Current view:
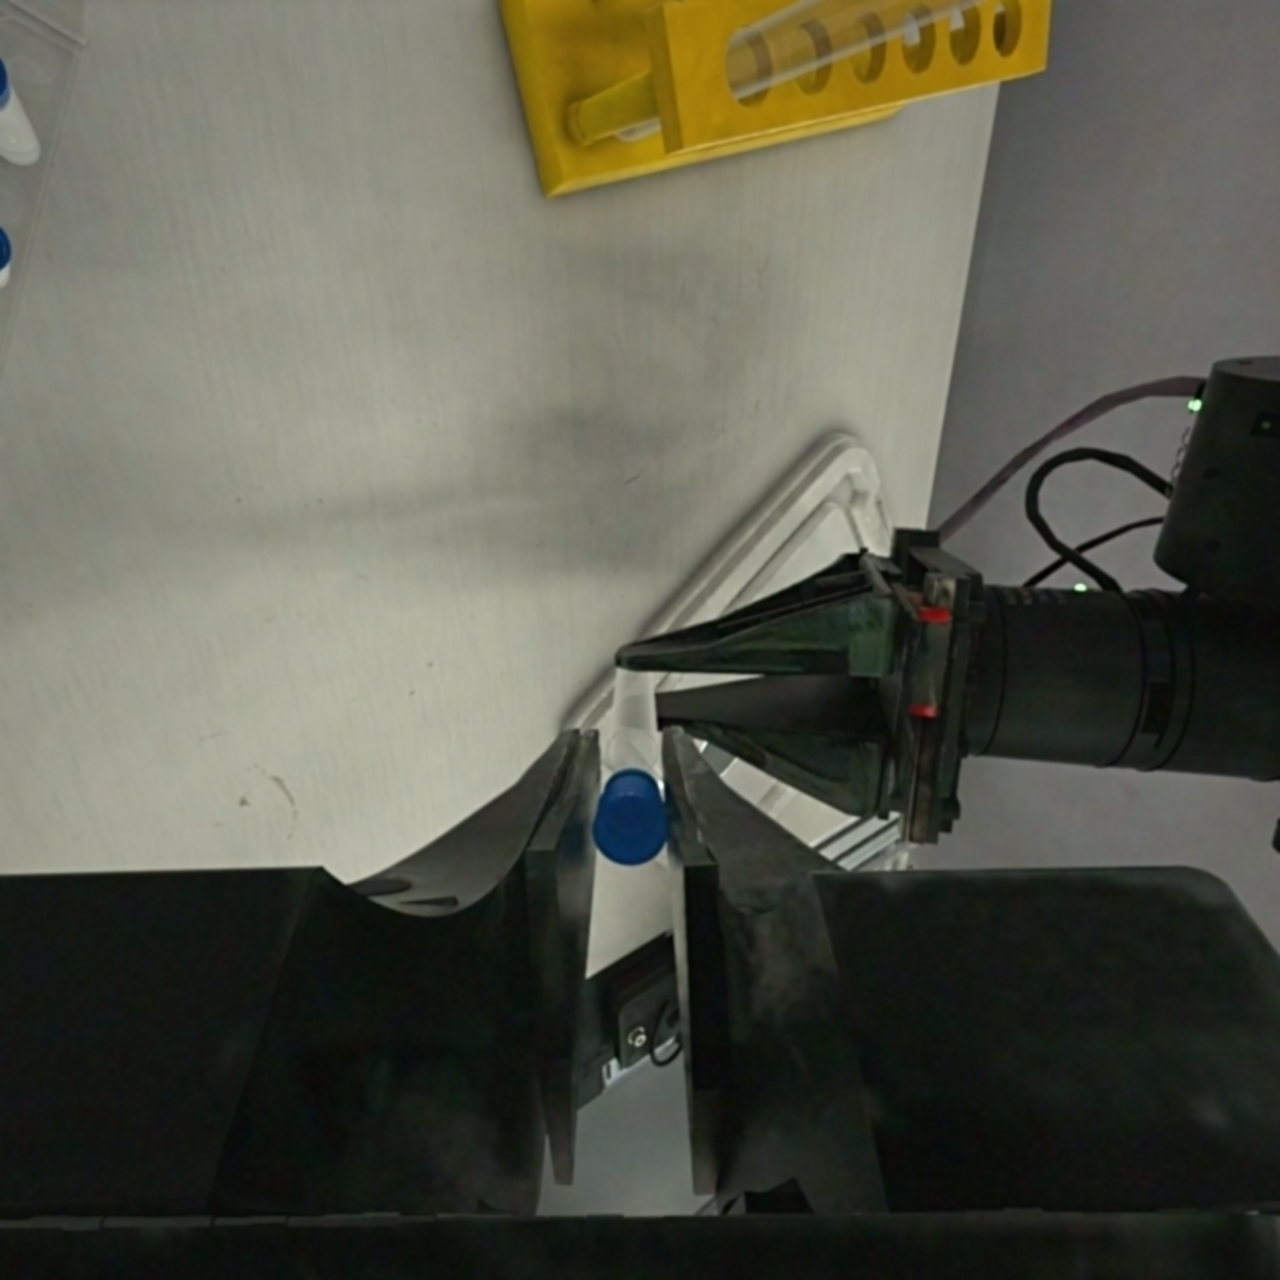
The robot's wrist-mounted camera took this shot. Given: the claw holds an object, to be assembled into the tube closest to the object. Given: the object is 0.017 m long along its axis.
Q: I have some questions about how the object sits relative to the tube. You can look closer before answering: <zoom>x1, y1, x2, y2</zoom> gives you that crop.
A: <zoom>500, 640, 760, 900</zoom>
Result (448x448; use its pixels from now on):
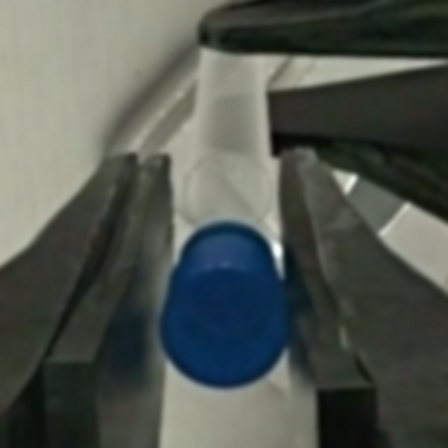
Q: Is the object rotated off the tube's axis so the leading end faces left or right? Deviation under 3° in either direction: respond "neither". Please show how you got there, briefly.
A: Leading end at (227, 262)
10 mm back along its center line: (225, 300)
If it were straight, that would be at (226, 306)
The difference has a component of 1.1 px left
At about 9.63 px/mm, that's 1.1 / 9.63 = 0.1 mm
Its rear end leans asin(0.1 / 10) = 1° that way, so its leading end points right
So: neither
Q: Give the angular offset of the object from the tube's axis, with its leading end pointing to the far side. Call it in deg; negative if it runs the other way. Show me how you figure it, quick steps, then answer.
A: Leading end at (227, 262)
10 mm back along its center line: (225, 300)
If it were straight, that would be at (226, 306)
The difference has a component of 5.7 px to the near side
At about 8.73 px/mm, that's 5.7 / 8.73 = 0.7 mm
Its rear end leans asin(0.7 / 10) = 4° that way, so its leading end points to the far side
So: 4
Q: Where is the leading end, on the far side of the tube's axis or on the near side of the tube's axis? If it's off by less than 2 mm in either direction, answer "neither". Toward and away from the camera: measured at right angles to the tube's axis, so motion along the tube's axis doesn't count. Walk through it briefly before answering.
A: Leading end at (227, 262), tube at (229, 194)
Gap along the axis ≈ 29.3 mm
Pushed straight in, it lands at (229, 163)
Its miss has a component of 31.5 px to the near side
Scale that way ≈ 6.87 px/mm
Offset = 31.5 / 6.87 = 4.6 mm
So: near side
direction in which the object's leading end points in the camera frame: [0.01, -0.18, 0.98]
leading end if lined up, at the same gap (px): (227, 299)
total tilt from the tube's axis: 4°
